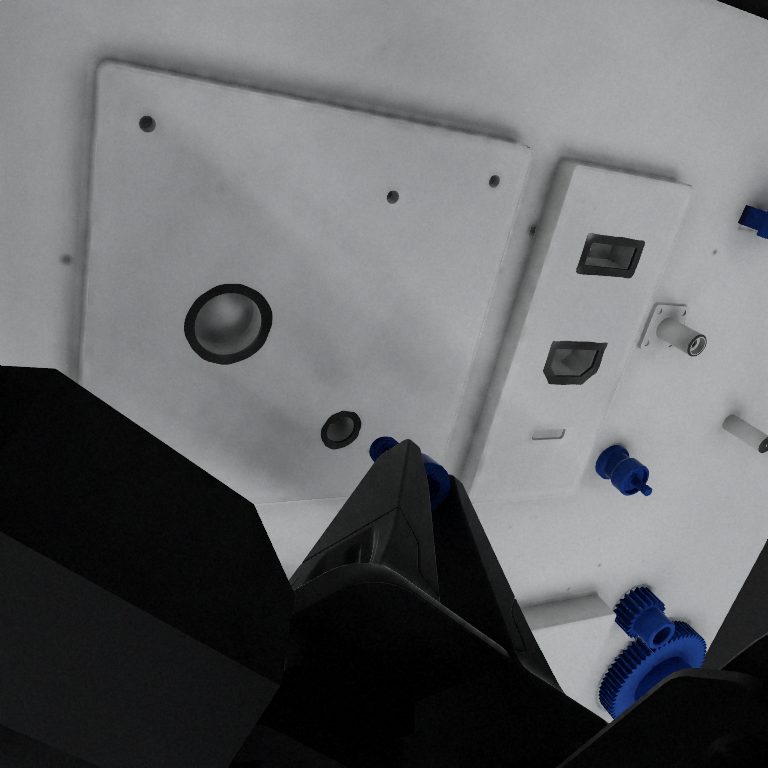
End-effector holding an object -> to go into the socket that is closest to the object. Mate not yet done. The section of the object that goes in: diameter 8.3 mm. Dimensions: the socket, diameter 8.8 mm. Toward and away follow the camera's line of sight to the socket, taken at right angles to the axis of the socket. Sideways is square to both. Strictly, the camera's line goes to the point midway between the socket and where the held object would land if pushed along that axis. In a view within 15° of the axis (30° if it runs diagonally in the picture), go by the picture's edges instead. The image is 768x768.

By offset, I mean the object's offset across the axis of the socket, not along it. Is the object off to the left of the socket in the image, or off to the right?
It's off to the right.
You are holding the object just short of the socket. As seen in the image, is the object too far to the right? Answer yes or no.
Yes
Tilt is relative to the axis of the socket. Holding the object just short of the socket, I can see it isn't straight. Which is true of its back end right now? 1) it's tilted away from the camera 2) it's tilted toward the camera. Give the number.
2
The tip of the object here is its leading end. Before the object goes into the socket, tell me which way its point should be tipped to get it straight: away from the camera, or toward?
Toward
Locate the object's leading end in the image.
[383, 449]
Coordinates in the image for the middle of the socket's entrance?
[341, 430]
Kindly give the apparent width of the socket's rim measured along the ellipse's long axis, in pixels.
30
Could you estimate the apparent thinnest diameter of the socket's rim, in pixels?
23
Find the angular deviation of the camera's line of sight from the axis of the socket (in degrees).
39
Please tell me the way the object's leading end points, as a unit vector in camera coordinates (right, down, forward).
[-0.37, -0.24, 0.90]
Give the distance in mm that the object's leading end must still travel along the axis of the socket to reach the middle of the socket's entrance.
18.2 mm
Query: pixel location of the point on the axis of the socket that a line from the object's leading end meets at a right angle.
[366, 464]
